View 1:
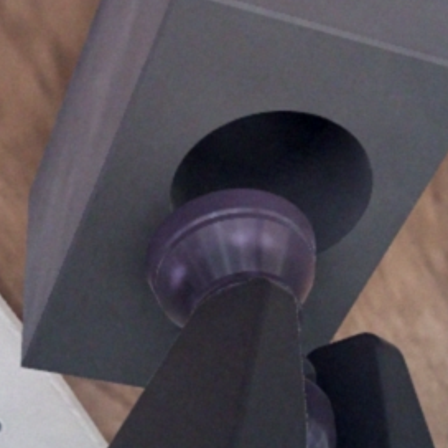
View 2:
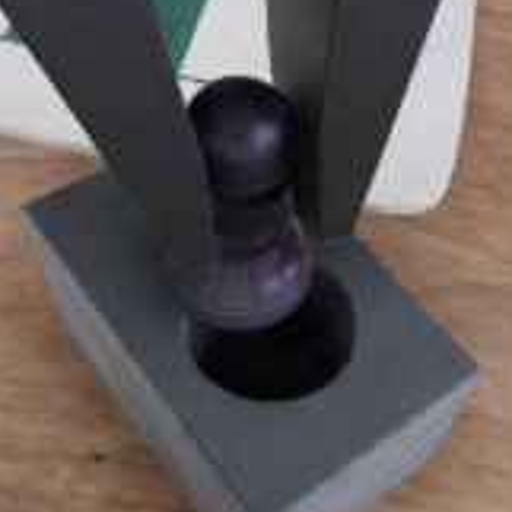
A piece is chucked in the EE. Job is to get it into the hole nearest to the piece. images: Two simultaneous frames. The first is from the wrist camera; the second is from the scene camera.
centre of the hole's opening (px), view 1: (271, 193)
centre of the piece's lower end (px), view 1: (230, 255)
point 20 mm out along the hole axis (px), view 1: (302, 327)
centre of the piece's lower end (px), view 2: (238, 266)
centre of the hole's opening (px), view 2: (271, 322)
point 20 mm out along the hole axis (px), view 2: (278, 228)
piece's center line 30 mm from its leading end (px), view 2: (240, 105)
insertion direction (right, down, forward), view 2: [-0.13, 0.49, 0.86]
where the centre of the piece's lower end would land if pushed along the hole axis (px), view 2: (238, 269)
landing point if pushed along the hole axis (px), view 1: (229, 250)

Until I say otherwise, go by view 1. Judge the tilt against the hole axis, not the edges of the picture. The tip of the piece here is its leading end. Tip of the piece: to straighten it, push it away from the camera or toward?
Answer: Toward

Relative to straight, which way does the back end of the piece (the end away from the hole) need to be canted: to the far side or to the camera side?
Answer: Far side

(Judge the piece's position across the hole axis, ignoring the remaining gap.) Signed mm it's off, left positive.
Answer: 6.0 mm

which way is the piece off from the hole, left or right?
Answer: left

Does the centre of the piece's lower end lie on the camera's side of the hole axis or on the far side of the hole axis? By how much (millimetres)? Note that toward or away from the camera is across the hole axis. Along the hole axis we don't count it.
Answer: far side, 7.4 mm

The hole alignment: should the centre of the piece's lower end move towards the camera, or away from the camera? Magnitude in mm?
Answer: towards, 7.4 mm

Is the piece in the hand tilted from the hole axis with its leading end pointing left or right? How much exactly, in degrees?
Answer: left, 3°

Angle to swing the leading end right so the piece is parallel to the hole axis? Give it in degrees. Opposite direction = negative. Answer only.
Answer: 3
